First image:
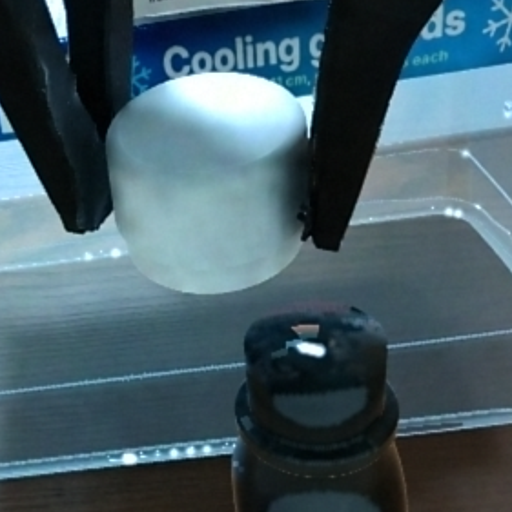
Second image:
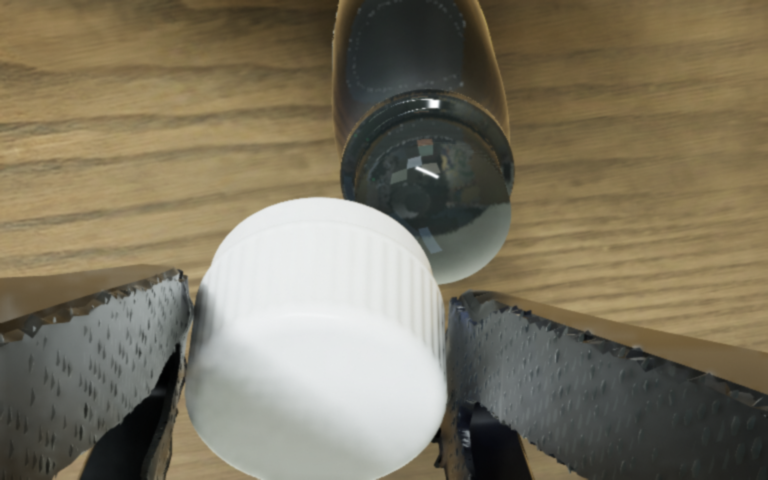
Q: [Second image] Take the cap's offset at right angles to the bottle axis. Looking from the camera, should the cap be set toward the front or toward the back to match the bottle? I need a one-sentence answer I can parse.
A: It should be set toward the back.
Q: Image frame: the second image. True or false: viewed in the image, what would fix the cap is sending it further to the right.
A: True
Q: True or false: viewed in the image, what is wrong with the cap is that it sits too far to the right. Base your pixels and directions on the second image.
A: False
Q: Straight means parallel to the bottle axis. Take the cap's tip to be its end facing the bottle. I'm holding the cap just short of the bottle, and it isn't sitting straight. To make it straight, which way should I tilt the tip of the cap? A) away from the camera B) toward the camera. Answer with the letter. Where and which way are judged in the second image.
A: A
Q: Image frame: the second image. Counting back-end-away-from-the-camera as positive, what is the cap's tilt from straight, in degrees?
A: 8 degrees
